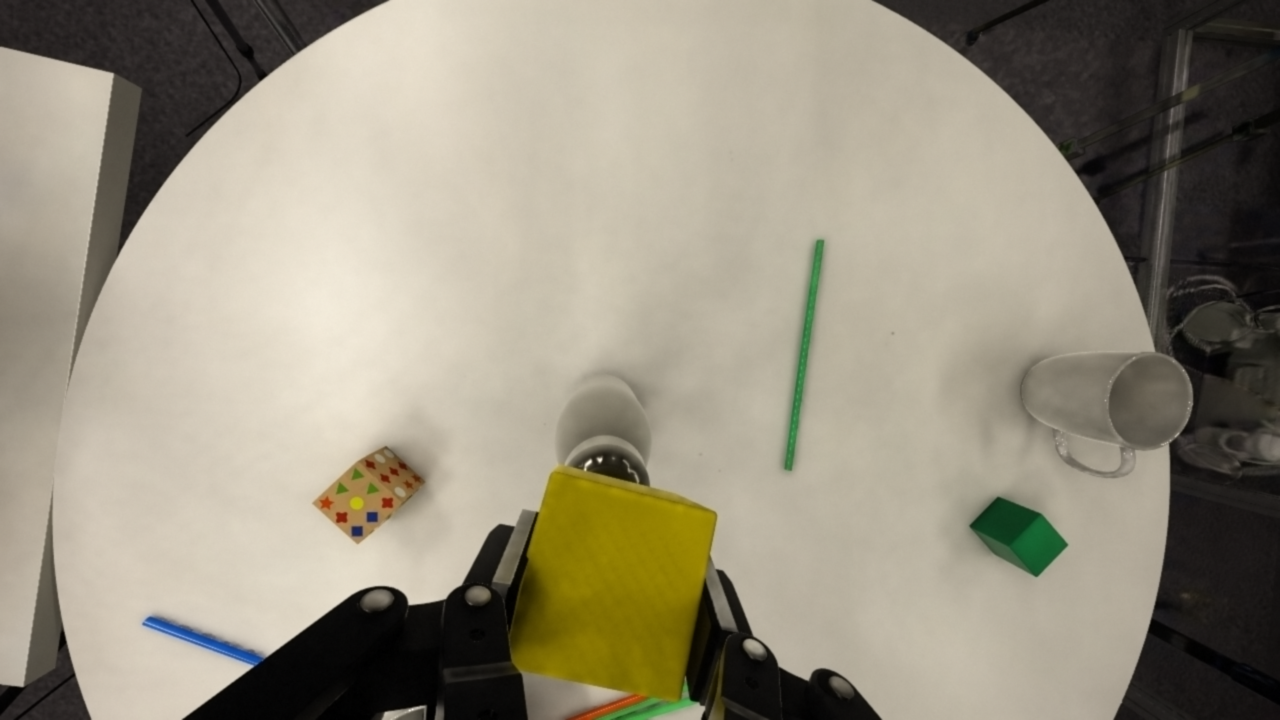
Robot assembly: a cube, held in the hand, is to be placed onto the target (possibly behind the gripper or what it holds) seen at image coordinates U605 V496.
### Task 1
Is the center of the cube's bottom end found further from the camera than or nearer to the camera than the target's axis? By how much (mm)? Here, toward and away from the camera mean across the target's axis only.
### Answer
further, 6.9 mm

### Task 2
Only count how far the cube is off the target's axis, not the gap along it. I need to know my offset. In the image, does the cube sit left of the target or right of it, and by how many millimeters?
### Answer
Left of it, 1.7 mm

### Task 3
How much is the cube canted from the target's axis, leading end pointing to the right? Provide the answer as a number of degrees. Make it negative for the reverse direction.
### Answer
-4

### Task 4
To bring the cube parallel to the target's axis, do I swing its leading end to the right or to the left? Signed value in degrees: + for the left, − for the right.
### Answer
-4

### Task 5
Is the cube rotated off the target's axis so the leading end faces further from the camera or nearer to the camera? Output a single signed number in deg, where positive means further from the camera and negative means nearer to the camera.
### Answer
14

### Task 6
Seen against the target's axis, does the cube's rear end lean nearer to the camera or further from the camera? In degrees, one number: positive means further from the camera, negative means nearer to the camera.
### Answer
-14

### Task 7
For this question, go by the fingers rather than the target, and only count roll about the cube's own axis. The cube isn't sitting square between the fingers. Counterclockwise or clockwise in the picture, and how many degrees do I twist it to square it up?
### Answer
Counterclockwise, 2°
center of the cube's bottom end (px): (602, 543)
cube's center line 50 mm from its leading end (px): (614, 584)
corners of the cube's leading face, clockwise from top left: (557, 463), (677, 493), (648, 627), (518, 598)
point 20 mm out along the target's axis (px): (605, 514)
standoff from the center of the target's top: 30.1 mm
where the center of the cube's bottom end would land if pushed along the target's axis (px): (601, 511)
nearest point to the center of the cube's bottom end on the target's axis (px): (606, 525)
